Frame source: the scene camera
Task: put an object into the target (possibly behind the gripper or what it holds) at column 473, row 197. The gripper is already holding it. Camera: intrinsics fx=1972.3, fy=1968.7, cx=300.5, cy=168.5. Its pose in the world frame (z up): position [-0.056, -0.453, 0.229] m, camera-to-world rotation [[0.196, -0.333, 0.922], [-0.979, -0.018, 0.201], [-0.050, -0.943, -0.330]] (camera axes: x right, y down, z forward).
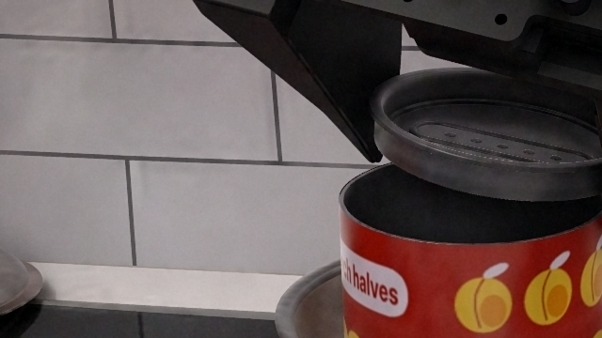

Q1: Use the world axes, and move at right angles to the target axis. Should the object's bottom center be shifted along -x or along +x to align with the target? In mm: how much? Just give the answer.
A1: 3 mm -x

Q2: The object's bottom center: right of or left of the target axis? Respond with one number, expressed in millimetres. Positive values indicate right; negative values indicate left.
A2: 7

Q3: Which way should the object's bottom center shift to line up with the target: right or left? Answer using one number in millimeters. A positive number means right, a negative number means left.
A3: -7

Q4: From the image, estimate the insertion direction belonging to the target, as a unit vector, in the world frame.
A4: [0.00, 0.00, -1.00]

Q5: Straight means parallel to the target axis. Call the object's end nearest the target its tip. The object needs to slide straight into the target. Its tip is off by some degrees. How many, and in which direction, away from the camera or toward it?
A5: 2 degrees, away from the camera.

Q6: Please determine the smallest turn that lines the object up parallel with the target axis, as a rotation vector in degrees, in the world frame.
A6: [-9, 1, 0]

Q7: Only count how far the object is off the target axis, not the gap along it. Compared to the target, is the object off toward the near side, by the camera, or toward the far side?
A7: Toward the far side, 2 mm.

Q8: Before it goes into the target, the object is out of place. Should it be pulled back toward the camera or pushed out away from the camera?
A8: Pulled back

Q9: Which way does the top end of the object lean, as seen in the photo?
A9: Right
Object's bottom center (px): (501, 152)
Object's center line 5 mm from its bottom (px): (504, 132)
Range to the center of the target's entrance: 47.2 cm
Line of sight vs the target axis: 70°
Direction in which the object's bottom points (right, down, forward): [-0.09, 0.92, 0.38]
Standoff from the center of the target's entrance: 11 mm
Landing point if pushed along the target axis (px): (502, 193)
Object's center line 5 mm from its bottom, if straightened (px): (501, 132)
